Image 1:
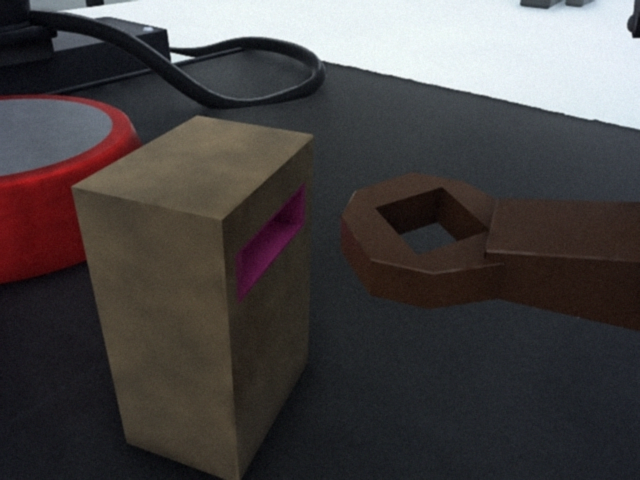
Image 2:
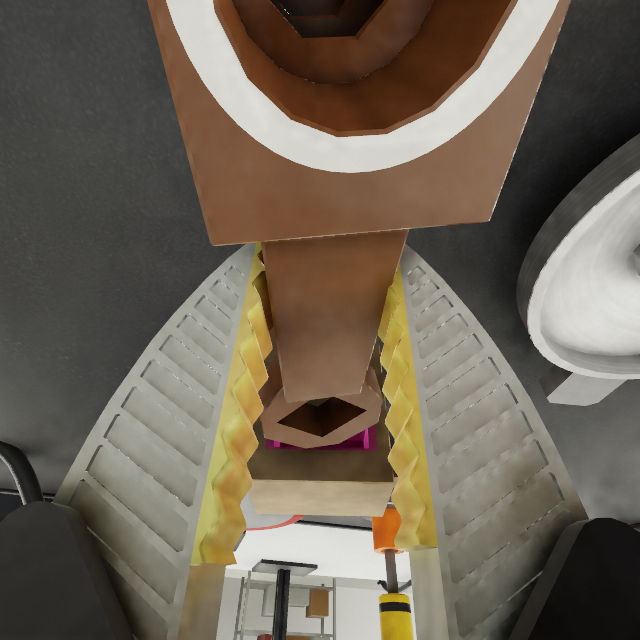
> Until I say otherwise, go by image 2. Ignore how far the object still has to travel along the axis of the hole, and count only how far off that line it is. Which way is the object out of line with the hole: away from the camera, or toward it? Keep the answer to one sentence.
It is out of line toward the camera.

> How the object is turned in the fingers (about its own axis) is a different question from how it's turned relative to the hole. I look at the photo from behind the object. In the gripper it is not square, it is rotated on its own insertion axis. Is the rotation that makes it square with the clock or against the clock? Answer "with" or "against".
with

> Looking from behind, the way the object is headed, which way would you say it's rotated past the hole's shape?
Counterclockwise.

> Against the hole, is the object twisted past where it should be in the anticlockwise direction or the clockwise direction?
anticlockwise
